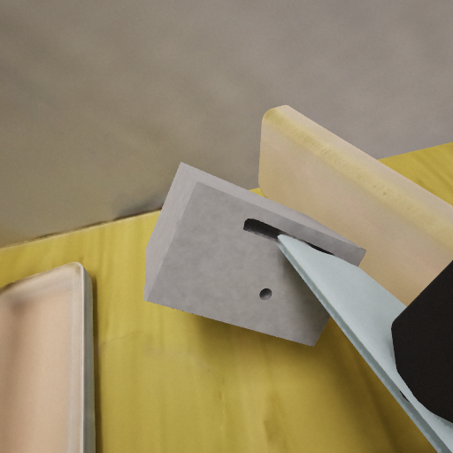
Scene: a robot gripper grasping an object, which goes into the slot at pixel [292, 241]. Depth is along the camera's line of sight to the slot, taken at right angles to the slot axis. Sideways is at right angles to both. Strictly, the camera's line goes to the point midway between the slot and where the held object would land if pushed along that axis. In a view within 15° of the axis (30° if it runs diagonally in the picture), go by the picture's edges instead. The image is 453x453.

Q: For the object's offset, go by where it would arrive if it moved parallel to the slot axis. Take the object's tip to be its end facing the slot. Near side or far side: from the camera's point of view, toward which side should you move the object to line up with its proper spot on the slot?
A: Near side

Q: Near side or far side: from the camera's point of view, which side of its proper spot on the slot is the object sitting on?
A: Far side

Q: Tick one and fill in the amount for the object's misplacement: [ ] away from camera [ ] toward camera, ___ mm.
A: Away from camera, 11 mm

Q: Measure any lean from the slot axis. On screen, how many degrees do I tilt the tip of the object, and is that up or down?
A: 4.0°, down

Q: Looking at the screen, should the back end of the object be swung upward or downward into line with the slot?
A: upward

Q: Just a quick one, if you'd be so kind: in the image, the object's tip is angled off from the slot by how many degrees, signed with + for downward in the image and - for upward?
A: -4.0°
